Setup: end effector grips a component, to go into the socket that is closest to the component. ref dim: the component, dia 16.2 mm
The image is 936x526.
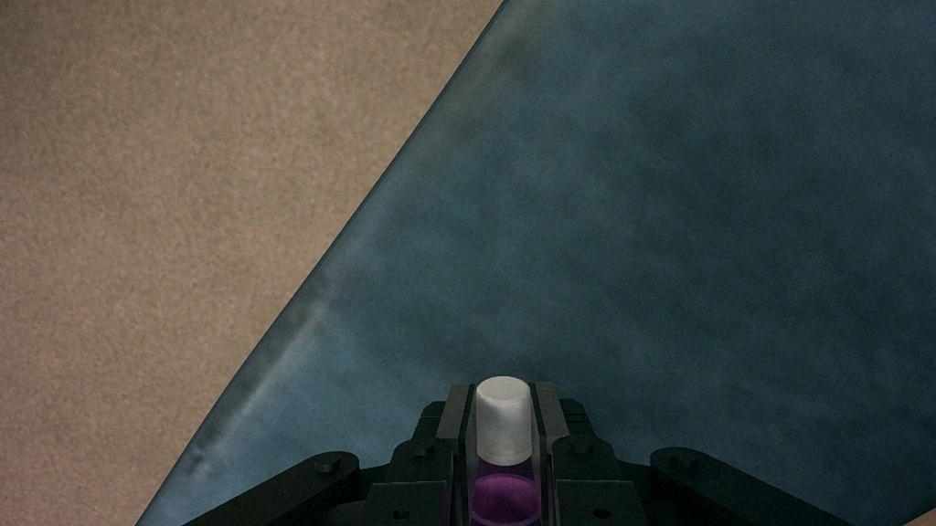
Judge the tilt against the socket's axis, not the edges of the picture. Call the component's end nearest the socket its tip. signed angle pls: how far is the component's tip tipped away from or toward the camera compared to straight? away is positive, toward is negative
+5°
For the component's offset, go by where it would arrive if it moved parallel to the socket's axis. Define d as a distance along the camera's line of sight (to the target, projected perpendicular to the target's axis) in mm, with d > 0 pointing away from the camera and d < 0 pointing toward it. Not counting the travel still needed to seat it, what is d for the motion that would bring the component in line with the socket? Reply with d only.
-3.5
